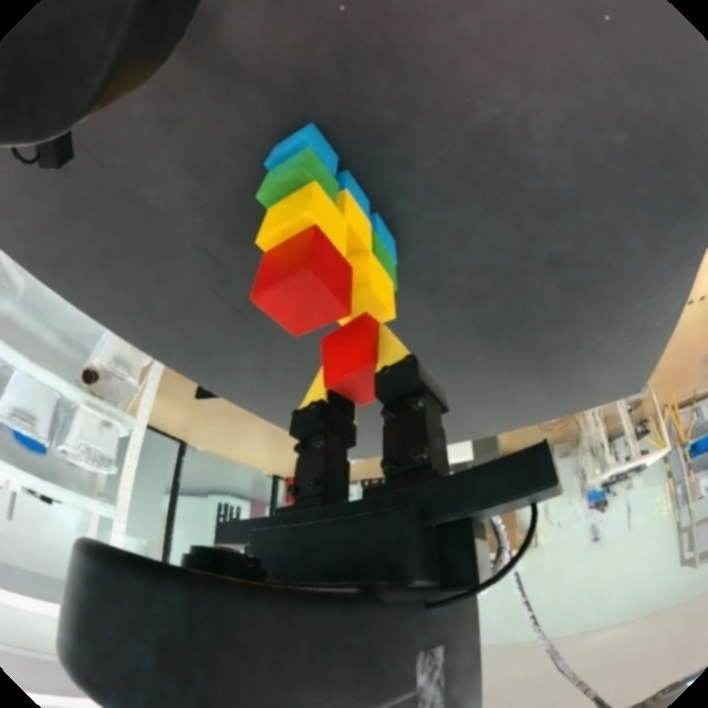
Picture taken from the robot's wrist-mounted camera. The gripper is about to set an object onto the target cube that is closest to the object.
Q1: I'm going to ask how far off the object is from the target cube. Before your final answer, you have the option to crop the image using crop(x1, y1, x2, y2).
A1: crop(270, 230, 450, 410)
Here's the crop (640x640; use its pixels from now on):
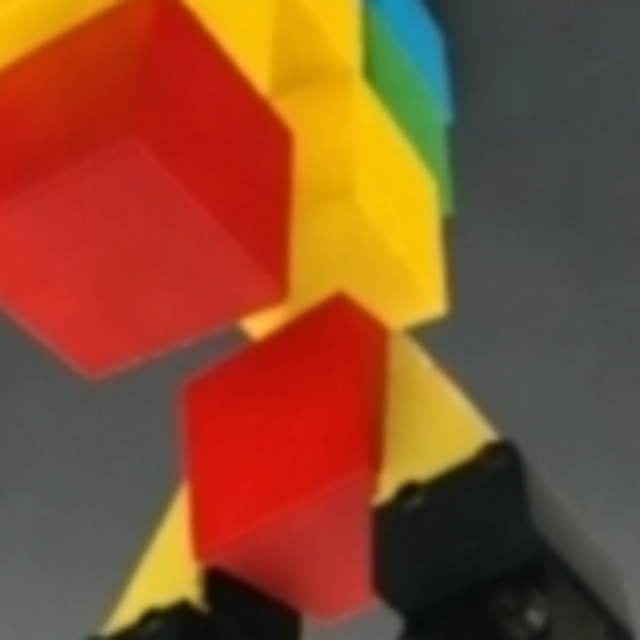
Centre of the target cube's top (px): [317, 290]
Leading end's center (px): [321, 381]
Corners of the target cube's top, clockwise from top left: [178, 266], [357, 194], [449, 315], [283, 371]
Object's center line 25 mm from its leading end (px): [342, 527]
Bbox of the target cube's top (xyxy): [178, 194, 449, 371]
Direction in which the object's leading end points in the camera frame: [-0.10, -0.82, 0.57]
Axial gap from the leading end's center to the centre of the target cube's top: 13.9 mm
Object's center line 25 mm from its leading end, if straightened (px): [319, 530]
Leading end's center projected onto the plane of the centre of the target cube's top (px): [321, 309]
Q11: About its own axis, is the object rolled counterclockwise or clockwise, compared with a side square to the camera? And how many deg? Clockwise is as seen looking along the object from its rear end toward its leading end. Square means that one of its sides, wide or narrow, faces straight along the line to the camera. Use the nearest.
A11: Counterclockwise, 32.6 deg
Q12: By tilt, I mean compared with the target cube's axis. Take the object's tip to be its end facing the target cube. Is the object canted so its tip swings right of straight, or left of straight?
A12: Left
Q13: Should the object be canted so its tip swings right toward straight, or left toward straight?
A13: Right
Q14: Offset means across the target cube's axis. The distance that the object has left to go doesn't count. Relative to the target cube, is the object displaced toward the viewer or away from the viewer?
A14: Away from the viewer
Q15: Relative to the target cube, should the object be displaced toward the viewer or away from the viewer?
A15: Toward the viewer
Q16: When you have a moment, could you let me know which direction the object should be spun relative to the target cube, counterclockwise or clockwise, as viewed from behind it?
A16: Clockwise
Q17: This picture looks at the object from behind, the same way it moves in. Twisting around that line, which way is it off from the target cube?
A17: Counterclockwise.
